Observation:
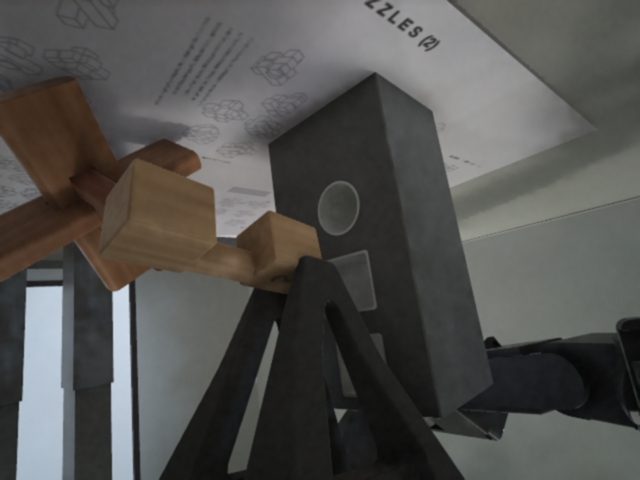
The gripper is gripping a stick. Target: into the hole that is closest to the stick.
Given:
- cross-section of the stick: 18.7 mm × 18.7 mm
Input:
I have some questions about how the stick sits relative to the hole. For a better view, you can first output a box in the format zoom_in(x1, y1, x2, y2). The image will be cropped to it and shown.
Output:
zoom_in(90, 40, 420, 370)
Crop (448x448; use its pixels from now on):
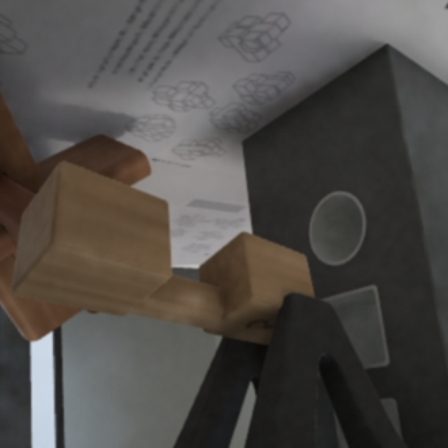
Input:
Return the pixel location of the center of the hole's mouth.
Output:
[351, 330]
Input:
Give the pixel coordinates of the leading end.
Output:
[289, 300]
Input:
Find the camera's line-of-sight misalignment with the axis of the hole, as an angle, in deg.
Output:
39.0°
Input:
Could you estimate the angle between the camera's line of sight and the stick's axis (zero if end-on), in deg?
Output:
48.6°
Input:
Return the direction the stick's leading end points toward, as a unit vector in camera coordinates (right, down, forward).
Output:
[0.69, 0.25, 0.68]
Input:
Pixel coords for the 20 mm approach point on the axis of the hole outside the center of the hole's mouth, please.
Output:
[305, 332]
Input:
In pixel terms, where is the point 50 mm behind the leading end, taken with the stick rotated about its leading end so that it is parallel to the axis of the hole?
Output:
[96, 296]
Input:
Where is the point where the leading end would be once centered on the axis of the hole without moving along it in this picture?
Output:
[286, 333]
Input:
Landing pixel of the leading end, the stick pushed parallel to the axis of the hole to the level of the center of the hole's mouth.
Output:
[353, 302]
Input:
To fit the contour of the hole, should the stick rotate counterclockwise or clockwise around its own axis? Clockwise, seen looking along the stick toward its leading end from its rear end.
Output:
clockwise
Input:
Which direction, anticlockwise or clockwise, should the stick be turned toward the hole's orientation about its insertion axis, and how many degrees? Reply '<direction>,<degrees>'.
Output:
clockwise,14.7
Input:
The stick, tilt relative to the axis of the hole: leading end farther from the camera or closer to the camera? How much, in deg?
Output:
closer, 0.8°
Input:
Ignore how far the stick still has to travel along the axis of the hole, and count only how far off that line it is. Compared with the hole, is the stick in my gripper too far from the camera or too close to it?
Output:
It's too close to the camera.
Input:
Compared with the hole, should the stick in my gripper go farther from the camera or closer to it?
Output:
It should go farther from the camera.
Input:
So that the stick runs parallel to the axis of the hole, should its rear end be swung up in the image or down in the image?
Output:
down
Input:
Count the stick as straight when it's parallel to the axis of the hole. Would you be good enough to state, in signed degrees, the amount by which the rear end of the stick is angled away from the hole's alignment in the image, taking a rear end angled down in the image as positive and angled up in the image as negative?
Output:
-11.2°
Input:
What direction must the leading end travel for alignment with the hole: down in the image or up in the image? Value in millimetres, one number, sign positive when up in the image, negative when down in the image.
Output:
-8.5
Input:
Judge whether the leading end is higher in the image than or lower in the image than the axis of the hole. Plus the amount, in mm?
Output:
higher, 8.5 mm
